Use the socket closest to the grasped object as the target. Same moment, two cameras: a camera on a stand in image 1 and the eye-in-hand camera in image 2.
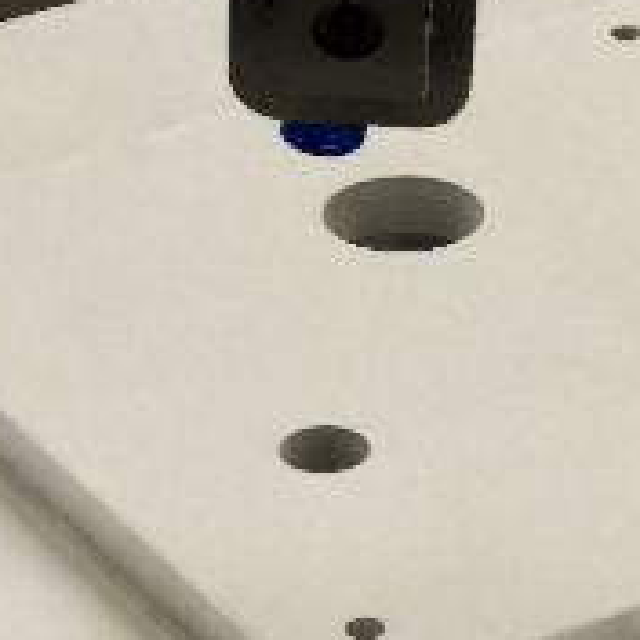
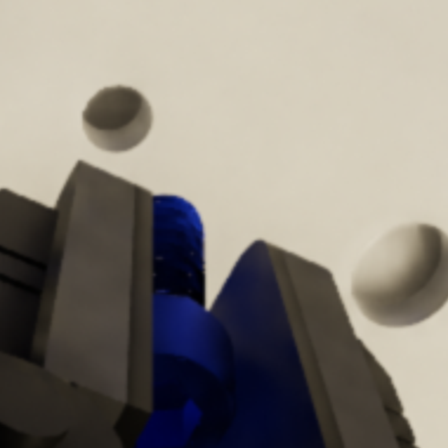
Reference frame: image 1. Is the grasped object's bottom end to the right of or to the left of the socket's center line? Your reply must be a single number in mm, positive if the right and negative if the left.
0.5
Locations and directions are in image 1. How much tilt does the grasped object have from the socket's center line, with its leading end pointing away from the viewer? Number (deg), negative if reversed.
7
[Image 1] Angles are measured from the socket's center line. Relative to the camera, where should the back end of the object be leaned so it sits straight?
Away from the camera
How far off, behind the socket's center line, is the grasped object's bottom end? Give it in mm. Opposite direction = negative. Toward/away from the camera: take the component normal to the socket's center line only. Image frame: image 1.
0.9
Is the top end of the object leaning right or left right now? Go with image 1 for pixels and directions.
Right
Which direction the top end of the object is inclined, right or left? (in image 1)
It is inclined to the right.
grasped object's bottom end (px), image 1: [322, 134]
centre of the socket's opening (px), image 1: [324, 448]
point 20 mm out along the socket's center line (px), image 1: [320, 267]
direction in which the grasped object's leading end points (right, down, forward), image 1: [-0.14, 0.80, 0.58]
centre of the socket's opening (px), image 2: [117, 119]
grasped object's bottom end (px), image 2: [163, 229]
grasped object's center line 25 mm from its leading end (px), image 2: [155, 389]
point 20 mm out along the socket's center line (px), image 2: [138, 174]
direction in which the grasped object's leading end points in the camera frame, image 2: [-0.02, -0.63, 0.77]
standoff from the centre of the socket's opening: 33.7 mm
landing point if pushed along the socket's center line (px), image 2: [122, 124]
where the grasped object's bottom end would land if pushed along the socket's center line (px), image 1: [329, 443]
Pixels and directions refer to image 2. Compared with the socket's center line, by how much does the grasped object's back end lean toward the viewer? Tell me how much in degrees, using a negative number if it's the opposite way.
-3
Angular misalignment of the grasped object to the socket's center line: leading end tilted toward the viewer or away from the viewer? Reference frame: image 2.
toward
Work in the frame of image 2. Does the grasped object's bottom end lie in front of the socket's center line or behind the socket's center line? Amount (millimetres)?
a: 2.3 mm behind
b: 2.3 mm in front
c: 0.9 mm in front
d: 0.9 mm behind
d
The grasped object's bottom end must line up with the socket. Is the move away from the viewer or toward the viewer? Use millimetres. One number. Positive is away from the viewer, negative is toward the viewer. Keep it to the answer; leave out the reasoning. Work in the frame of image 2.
-0.9
